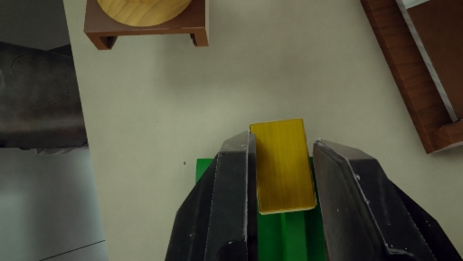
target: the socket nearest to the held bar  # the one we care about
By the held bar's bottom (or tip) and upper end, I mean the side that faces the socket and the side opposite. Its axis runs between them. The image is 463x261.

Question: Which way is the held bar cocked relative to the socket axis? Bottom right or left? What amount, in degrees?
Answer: 1° right
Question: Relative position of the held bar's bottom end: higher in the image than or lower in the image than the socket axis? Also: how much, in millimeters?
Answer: 16.4 mm higher
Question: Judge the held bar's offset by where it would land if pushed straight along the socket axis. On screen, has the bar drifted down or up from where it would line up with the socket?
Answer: Up
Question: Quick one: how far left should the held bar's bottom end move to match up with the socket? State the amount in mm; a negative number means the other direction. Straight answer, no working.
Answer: 6.6
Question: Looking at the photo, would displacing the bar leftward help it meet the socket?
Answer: Yes
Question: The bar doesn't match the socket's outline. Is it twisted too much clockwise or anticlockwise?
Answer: anticlockwise
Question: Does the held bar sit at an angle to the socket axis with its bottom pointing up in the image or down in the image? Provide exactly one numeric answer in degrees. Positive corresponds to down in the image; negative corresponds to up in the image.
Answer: -1
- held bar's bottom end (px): (279, 170)
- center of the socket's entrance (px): (259, 224)
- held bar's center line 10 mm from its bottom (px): (281, 165)
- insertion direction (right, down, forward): [0.05, 0.27, 0.96]
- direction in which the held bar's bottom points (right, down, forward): [0.07, 0.25, 0.97]
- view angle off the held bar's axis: 9°
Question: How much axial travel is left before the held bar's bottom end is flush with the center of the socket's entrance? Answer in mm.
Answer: Unclear from nearly end-on: roughly 1 to 14 mm. A look from the side would help.
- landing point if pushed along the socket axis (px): (277, 174)
